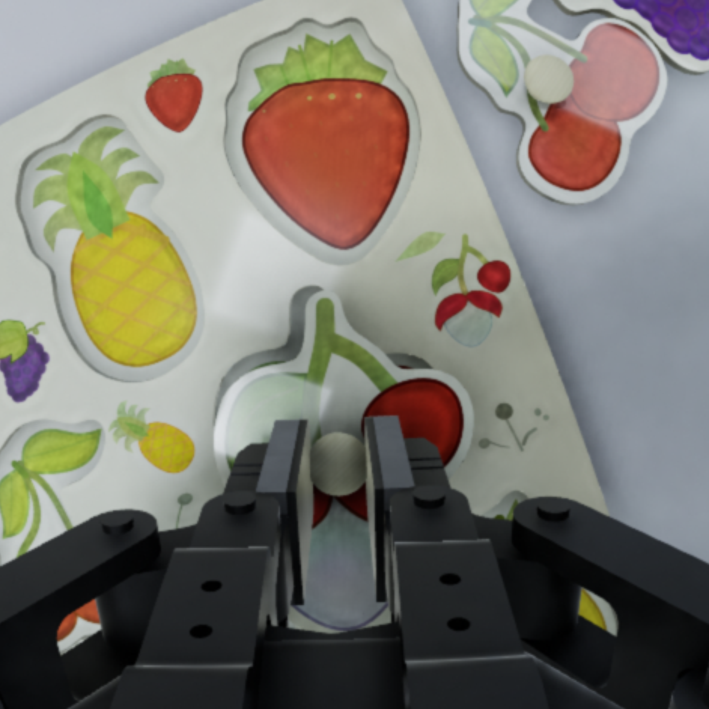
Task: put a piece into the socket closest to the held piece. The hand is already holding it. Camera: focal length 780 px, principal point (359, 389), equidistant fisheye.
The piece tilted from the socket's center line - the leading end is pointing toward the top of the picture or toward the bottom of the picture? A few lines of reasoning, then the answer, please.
Leading end at (332, 472)
10 mm back along its center line: (331, 478)
If it were straight, that would be at (331, 482)
The difference has a component of 4.1 px toward the top of the picture
At about 4.71 px/mm, that's 4.1 / 4.71 = 0.9 mm
Its rear end leans asin(0.9 / 10) = 5° that way, so its leading end points toward the bottom of the picture
Answer: Down
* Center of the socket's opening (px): (319, 447)
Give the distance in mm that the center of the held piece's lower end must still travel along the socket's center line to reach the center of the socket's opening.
Unclear when looking along the axis: probably 21 to 42 mm. A side view would settle it.
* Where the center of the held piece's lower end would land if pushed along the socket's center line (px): (334, 450)
